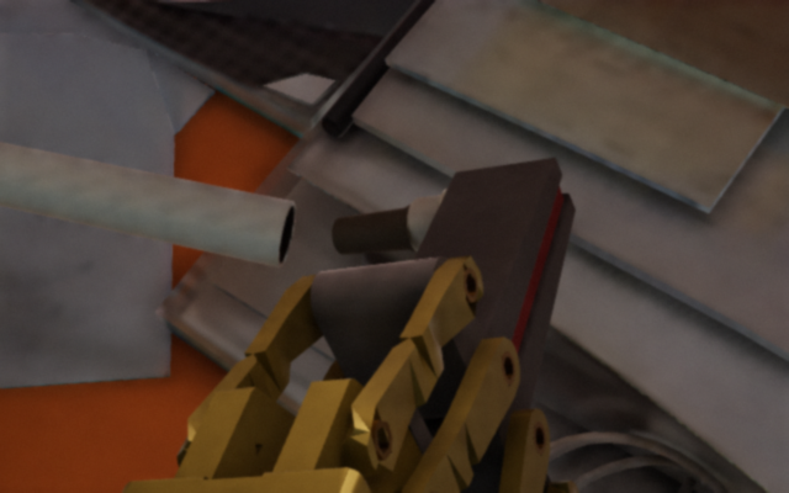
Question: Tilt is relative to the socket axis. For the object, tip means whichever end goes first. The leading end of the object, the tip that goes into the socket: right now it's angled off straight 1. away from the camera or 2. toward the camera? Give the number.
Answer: 1
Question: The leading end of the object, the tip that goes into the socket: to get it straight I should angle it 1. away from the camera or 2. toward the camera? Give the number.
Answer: 2
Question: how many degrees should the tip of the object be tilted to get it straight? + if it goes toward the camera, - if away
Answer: +18°
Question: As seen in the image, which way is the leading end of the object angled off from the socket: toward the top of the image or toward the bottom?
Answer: bottom
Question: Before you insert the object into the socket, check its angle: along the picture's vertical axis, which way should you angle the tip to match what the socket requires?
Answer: Up
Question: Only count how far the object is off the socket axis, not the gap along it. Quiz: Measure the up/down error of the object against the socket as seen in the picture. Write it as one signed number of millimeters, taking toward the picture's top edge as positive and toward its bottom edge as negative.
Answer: +2 mm
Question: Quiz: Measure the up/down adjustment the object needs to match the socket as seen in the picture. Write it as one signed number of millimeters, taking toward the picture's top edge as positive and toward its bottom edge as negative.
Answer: -2 mm
